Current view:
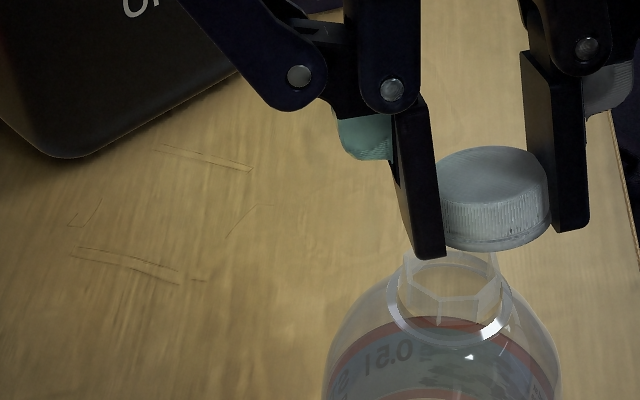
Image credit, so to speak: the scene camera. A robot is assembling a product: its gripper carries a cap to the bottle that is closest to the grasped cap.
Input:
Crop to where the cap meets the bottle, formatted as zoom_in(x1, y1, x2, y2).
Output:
zoom_in(310, 70, 620, 380)
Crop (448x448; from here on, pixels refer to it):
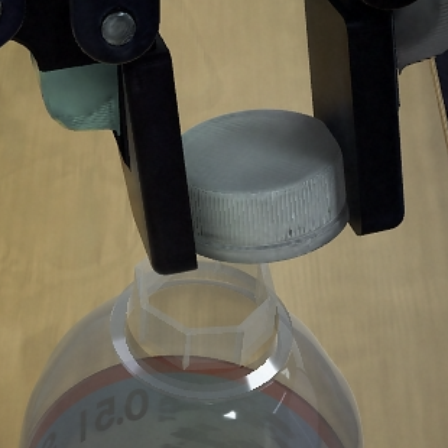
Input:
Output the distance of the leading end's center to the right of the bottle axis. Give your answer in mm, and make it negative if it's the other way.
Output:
7
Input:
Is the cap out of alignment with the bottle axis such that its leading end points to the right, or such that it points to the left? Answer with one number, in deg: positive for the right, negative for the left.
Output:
10
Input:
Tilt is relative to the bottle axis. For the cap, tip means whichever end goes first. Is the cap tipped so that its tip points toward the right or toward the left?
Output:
Its tip points toward the right.
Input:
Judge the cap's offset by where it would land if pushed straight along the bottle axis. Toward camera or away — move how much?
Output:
8 mm toward the camera.
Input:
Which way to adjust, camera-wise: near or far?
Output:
Near.
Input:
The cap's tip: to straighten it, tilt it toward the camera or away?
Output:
Away, by 11°.
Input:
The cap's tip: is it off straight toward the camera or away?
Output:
Toward, by 11°.
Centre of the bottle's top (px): x=205, y=282
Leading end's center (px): x=259, y=214
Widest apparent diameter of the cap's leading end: 182 px
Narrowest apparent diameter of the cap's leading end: 95 px
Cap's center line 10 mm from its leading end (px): x=254, y=160
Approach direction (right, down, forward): [0.03, 0.73, 0.68]
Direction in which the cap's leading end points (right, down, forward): [0.17, 0.85, 0.49]
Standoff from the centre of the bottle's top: 9 mm
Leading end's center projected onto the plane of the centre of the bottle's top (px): x=254, y=254
